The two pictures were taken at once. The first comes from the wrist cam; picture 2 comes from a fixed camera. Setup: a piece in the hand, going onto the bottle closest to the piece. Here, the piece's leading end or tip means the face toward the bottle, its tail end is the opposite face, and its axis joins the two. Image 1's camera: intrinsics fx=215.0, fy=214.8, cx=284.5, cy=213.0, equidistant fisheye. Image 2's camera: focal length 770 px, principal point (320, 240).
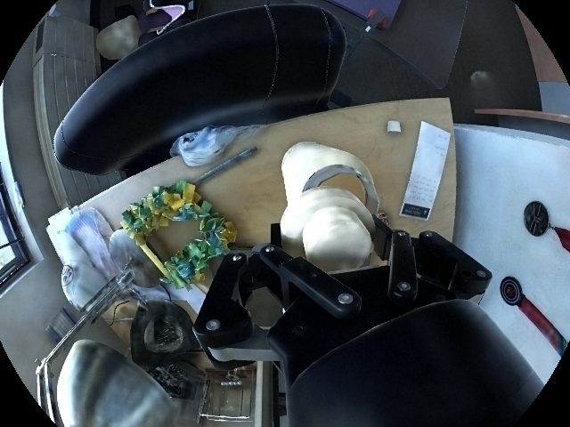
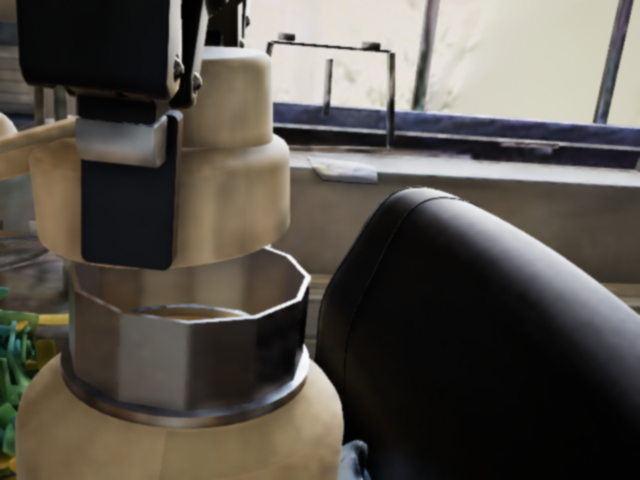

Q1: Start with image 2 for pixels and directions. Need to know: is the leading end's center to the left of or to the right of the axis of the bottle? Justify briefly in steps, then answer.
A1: Leading end at (167, 226), bottle at (192, 271)
Gap along the axis ≈ 5.6 mm
Pushed straight on, it lands at (166, 244)
Its miss has a component of 26.3 px to the left
Scale that way ≈ 3.65 px/mm
Offset = 26.3 / 3.65 = 7.2 mm
=> left
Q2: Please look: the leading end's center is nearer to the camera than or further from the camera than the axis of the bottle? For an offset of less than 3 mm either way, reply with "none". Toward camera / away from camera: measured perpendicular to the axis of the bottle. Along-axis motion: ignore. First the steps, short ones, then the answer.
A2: Image 2: leading end at (167, 226), bottle at (192, 271)
Image 1: leading end at (324, 226), bottle at (344, 210)
Let g be the gap along the axis, d the offset away from image 2's camera, and s the offset to the right in image 2
s ≈ -7.2 mm
In image 2 it looks 12.7 mm out along the axis: 0.93 g + 0.37 d + 0.01 s = 12.7
In image 1 it looks -21.4 mm across the axis (right is positive): -0.88 d + 0.47 s = -21.4
Solving: g = 5.6 mm, d = 20.5 mm
=> further
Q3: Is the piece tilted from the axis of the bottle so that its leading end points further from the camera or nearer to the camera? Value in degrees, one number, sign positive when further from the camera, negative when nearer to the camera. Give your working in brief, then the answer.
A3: Leading end at (167, 226)
10 mm back along its center line: (165, 192)
If it were straight, that would be at (168, 192)
The difference has a component of 0.1 px further from the camera
At about 0.99 px/mm, that's 0.1 / 0.99 = 0.1 mm
Its tail end leans asin(0.1 / 10) = 1° that way, so its leading end points nearer to the camera
=> -1
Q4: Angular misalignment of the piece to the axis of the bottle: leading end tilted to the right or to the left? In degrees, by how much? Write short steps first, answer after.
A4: Leading end at (167, 226)
10 mm back along its center line: (165, 192)
If it were straight, that would be at (168, 192)
The difference has a component of 3.2 px to the left
At about 3.6 px/mm, that's 3.2 / 3.6 = 0.9 mm
Its tail end leans asin(0.9 / 10) = 5° that way, so its leading end points to the right
=> right, 5°
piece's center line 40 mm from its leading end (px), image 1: (336, 257)
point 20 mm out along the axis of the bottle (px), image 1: (352, 219)
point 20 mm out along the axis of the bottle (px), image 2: (195, 199)
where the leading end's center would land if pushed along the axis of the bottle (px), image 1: (322, 224)
